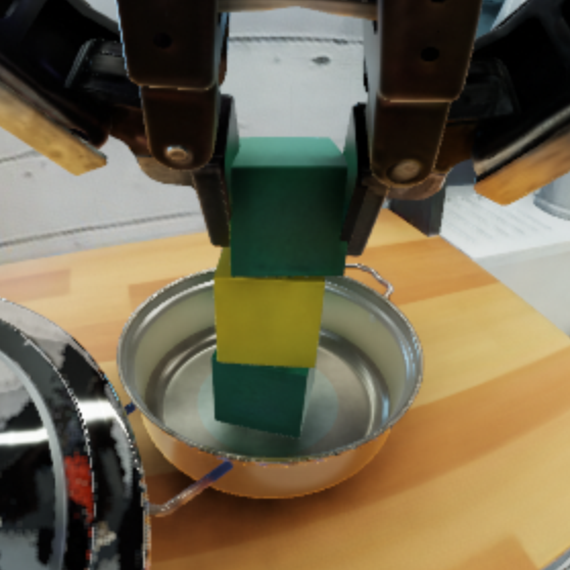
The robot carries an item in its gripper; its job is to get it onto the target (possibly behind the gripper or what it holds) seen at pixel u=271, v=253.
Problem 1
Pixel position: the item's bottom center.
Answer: (283, 250)

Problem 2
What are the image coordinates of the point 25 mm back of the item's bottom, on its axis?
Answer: (285, 164)

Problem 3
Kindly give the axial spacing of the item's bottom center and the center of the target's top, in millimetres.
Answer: 1 mm

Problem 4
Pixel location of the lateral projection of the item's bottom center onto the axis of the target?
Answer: (271, 249)

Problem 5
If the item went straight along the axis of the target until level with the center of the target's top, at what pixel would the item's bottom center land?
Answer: (283, 254)

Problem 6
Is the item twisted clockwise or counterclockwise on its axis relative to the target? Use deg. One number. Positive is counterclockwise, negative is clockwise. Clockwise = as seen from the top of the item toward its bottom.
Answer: 6

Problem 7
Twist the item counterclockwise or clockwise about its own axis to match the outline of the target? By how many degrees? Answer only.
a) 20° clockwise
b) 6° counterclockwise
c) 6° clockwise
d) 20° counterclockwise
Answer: c

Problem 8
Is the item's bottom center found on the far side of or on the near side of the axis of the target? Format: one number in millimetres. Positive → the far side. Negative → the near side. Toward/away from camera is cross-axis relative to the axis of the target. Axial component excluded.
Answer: -1

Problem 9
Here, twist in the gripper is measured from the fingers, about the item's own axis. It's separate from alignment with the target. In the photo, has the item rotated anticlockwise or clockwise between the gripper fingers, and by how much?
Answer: It has rotated 7° anticlockwise between the fingers.

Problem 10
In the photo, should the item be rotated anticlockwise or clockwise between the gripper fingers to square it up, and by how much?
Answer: It should be rotated 7° clockwise between the fingers.
